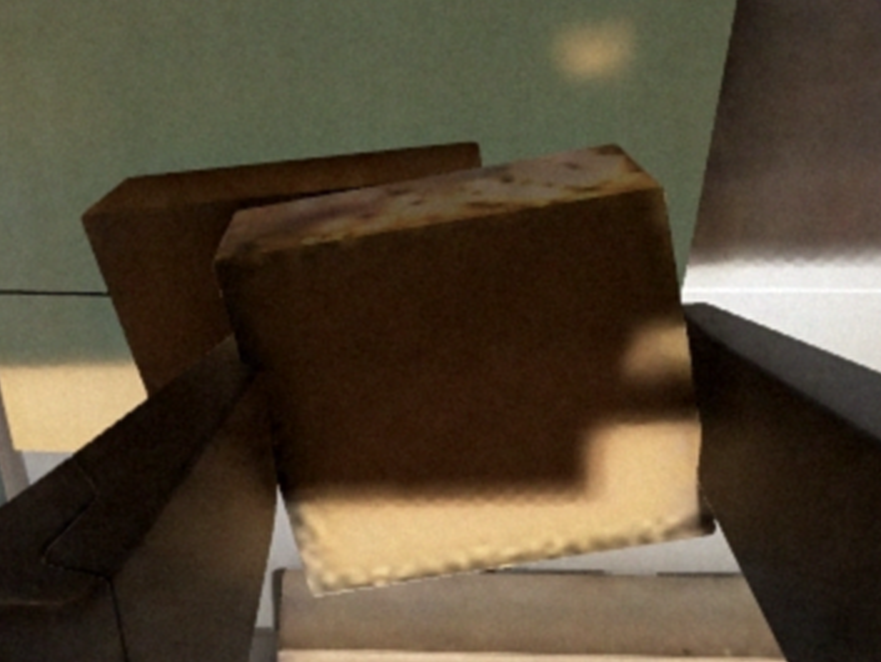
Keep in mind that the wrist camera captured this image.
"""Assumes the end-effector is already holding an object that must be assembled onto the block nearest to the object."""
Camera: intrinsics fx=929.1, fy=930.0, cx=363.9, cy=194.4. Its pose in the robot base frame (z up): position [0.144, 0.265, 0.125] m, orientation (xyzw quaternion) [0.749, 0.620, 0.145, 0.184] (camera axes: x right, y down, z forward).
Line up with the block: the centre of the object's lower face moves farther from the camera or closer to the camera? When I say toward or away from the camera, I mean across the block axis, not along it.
farther
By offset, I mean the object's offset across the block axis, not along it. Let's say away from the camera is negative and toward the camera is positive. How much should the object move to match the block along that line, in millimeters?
-3.4 mm
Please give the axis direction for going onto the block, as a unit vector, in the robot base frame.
[0.00, 0.00, -1.00]
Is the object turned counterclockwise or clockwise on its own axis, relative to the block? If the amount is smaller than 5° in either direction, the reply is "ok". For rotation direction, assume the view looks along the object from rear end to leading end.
ok
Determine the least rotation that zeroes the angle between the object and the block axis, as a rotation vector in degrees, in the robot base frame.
[0, 1, 0]
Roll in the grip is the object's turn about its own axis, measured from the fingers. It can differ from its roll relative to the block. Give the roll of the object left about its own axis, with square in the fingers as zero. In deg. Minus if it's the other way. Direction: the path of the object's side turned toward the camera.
7.6
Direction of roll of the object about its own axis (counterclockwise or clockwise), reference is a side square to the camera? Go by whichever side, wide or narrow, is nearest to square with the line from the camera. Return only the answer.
counterclockwise
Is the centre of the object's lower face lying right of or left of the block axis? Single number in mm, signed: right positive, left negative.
18.2
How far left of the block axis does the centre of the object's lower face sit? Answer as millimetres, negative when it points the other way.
-18.2
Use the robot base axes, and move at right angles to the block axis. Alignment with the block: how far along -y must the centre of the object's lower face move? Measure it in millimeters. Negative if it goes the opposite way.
18.5
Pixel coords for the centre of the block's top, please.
(312, 348)
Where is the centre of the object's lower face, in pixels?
(459, 339)
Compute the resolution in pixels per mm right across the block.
8.0
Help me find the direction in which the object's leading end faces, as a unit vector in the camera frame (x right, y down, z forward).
[0.02, -0.44, 0.90]
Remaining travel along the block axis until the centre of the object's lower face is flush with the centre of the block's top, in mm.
3.1 mm
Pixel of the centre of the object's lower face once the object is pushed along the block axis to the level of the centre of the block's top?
(457, 324)
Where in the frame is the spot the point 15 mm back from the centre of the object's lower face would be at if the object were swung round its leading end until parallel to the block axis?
(471, 422)
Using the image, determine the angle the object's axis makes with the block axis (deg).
0.9°
